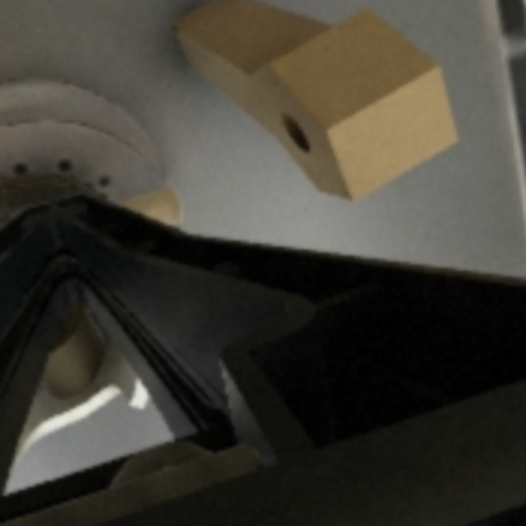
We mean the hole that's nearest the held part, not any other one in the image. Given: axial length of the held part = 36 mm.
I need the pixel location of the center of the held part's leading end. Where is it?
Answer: (177,204)
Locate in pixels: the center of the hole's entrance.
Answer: (295,132)
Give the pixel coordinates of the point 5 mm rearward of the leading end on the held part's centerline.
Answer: (153,211)
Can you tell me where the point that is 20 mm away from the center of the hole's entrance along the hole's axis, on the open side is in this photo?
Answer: (208,181)
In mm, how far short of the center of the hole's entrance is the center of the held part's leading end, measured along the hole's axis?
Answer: 28 mm
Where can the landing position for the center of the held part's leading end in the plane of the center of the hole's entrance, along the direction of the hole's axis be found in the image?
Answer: (297,135)
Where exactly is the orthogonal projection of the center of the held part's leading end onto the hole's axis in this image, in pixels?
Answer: (175,200)
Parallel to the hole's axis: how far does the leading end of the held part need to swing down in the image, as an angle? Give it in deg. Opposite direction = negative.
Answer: -11
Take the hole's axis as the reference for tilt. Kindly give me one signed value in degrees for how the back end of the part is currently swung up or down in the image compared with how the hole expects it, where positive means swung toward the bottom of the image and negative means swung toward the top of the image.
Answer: -11°
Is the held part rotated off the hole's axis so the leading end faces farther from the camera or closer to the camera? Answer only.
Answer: Farther
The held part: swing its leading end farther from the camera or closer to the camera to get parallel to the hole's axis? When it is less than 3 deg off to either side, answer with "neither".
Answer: Closer
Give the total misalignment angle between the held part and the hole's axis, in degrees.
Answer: 18 deg
